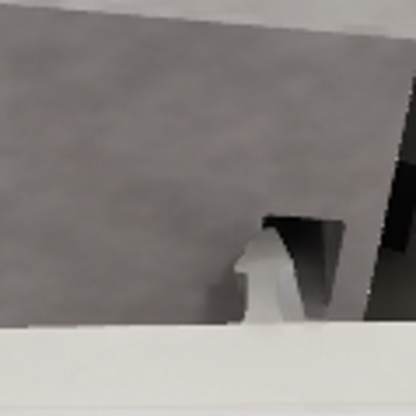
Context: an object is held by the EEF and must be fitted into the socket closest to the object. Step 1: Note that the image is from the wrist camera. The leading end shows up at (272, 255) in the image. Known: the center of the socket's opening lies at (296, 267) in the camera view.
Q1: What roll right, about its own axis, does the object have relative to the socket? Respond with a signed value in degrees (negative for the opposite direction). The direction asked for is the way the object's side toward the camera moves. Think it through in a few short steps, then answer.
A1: Across its leading end, its midline runs from (257, 257) to (286, 253)
Matched to the socket, that would run from (257, 253) to (286, 256)
So it's rolled about 17° left
So: -17

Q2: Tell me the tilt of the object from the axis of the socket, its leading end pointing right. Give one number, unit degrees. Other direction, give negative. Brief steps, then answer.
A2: Leading end at (272, 255)
10 mm back along its center line: (272, 333)
If it were straight, that would be at (274, 334)
The difference has a component of 1.7 px left
At about 11.59 px/mm, that's 1.7 / 11.59 = 0.1 mm
Its back end leans asin(0.1 / 10) = 1° that way, so its leading end points right
So: 1

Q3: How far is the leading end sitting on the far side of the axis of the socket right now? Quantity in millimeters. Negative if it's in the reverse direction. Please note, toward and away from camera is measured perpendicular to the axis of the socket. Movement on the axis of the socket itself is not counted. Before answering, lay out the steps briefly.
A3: Leading end at (272, 255), socket at (296, 267)
Gap along the axis ≈ 0.6 mm
Pushed straight in, it lands at (272, 250)
Its miss has a component of 18.0 px closer to the camera
Scale that way ≈ 8.1 px/mm
Offset = 18.0 / 8.1 = 2.2 mm
So: -2.2

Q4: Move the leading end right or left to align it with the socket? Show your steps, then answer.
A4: Leading end at (272, 255), socket at (296, 267)
Gap along the axis ≈ 0.6 mm
Pushed straight in, it lands at (272, 250)
Its miss has a component of 23.5 px left
Scale that way ≈ 11.18 px/mm
Offset = 23.5 / 11.18 = 2.1 mm
So: Right

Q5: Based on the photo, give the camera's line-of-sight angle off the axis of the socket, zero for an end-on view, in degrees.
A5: 44
